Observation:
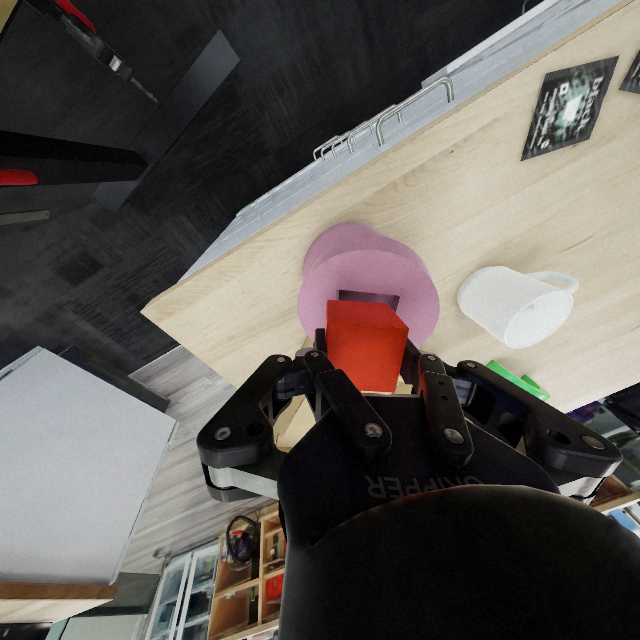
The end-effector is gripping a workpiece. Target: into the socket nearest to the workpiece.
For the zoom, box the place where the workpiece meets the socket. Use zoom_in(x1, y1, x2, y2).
zoom_in(260, 250, 410, 400)
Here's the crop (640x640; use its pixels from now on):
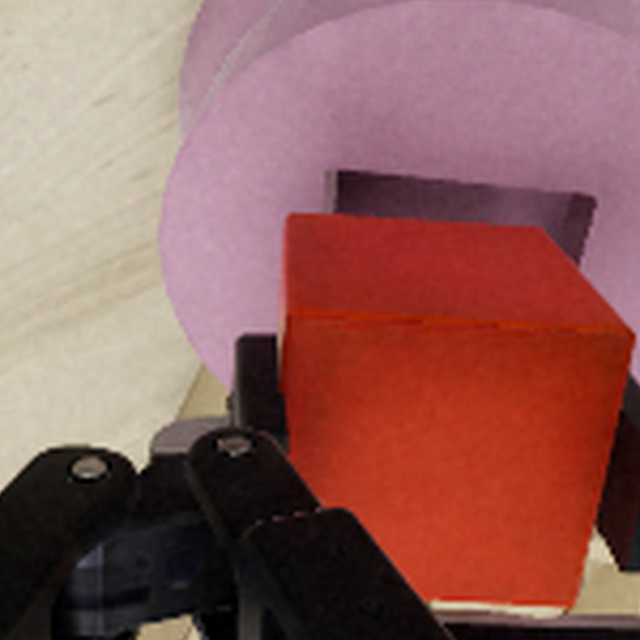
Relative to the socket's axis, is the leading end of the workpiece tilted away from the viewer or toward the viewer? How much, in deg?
away, 17.2°
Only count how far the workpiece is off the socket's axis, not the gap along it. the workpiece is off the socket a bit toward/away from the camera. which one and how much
away, 2.4 mm
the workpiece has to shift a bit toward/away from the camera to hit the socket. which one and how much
toward, 2.4 mm
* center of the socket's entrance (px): (441, 286)
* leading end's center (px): (399, 335)
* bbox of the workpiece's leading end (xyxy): [268, 209, 545, 450]
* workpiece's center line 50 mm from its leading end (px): (435, 465)
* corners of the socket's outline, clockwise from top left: (323, 167), (598, 195), (545, 391), (312, 360)
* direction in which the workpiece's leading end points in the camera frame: [0.03, -0.37, 0.93]
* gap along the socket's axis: 1.47 cm
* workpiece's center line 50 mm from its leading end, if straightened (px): (376, 531)
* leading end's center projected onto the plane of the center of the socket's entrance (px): (405, 292)
